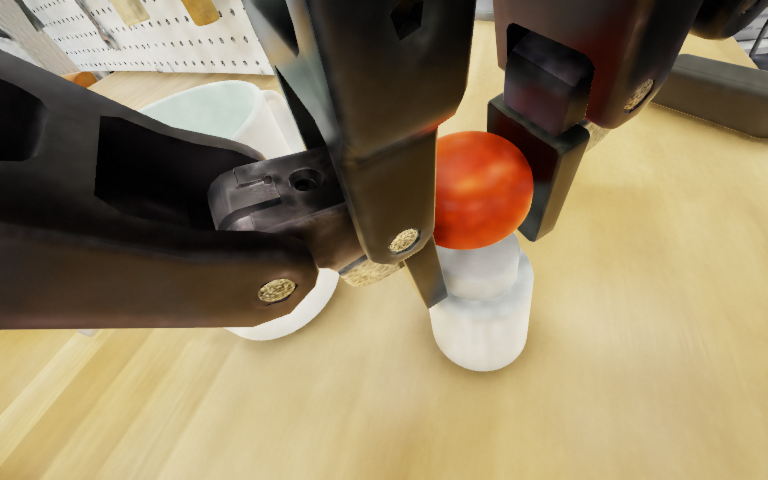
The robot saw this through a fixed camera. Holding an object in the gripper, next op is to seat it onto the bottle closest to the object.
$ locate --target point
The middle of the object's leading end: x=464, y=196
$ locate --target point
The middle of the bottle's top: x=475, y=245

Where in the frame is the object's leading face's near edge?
x=466, y=251
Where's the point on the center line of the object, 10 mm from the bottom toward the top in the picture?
x=462, y=168
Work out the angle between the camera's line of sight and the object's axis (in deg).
37°
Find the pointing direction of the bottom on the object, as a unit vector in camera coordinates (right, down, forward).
[0.26, 0.49, 0.83]
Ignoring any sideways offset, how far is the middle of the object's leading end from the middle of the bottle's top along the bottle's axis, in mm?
13.6 mm
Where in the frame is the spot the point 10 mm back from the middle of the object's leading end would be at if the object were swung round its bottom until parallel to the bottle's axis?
x=461, y=163
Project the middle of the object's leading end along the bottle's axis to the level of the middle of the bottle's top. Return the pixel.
x=466, y=232
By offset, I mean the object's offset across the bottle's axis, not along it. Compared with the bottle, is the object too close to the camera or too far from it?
Too far
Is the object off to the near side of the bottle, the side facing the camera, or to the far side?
far
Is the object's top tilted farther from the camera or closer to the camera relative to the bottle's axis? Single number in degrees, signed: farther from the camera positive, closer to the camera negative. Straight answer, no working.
-10
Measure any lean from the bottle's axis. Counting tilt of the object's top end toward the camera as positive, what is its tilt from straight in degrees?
10°
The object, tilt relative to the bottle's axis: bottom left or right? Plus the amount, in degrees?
0°
